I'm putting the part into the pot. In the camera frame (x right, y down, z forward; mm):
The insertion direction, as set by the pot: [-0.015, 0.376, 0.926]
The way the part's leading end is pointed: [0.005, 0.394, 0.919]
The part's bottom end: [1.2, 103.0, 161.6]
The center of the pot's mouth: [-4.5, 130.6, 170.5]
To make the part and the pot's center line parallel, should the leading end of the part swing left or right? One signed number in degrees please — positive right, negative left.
-1
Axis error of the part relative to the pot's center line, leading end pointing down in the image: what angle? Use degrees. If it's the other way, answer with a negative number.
+1
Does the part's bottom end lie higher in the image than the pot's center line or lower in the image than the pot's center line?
Higher
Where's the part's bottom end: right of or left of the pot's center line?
Right
